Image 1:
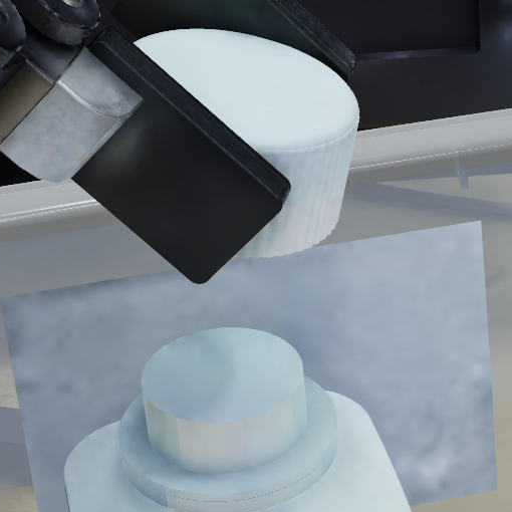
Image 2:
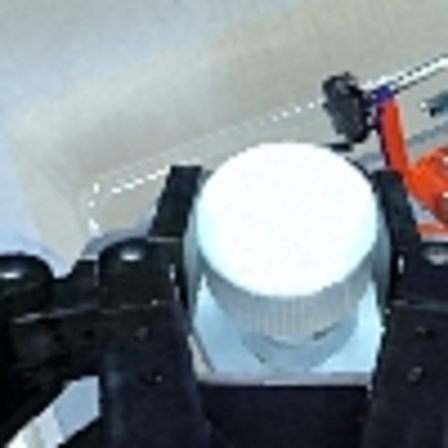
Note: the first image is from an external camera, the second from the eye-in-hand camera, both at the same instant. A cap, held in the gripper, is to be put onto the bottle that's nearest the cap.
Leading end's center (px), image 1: [217, 193]
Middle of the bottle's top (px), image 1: [222, 373]
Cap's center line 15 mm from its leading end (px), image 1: [232, 113]
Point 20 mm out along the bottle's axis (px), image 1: [211, 276]
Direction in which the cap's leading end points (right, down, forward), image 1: [-0.22, 0.81, 0.55]
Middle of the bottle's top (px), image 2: [298, 294]
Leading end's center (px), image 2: [288, 259]
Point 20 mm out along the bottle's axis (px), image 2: [303, 278]
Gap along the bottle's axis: 34 mm
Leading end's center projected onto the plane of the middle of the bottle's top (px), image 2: [282, 290]
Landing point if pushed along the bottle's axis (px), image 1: [235, 359]
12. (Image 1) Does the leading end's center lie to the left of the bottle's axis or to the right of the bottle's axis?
Right
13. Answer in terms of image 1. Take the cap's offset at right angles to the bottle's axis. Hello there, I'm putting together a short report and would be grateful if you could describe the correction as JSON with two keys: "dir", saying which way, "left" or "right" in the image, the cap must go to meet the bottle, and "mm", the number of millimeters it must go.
{"dir": "left", "mm": 3}
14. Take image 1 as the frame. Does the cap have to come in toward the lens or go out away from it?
in
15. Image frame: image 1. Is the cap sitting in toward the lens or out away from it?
out
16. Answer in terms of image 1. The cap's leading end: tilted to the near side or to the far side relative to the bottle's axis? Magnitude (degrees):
0°
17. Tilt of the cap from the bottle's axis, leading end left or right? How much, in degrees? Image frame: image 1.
Left, 15°
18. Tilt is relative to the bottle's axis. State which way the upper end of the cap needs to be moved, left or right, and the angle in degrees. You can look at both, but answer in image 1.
Left, 15 degrees
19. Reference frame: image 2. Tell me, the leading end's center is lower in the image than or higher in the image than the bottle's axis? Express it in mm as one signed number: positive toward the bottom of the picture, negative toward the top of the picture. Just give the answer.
-1
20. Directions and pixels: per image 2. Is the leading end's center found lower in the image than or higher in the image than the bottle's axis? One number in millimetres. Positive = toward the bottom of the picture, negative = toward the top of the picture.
-1
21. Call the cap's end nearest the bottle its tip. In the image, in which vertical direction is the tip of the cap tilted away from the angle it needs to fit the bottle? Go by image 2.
Down
